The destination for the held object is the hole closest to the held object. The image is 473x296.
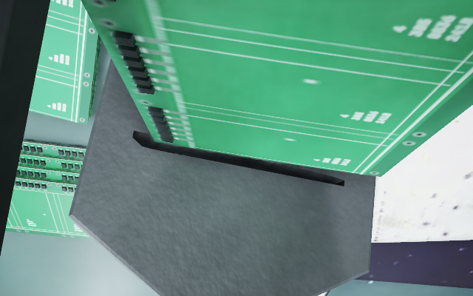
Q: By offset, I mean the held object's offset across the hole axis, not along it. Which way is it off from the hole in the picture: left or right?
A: Right

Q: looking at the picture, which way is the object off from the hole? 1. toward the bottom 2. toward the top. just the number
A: 1

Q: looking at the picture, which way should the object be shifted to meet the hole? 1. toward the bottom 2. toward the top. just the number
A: 2

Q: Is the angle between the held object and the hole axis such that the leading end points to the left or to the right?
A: Right

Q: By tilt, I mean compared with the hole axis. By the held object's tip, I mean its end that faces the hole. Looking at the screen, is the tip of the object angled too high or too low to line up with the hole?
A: Too low

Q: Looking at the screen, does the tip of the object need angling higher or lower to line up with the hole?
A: Higher
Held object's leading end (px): [266, 158]
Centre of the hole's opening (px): [244, 159]
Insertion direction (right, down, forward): [-0.26, 0.24, 0.93]
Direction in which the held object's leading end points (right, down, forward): [-0.01, 0.31, 0.95]
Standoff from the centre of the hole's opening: 11 mm
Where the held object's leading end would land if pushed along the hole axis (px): [256, 164]
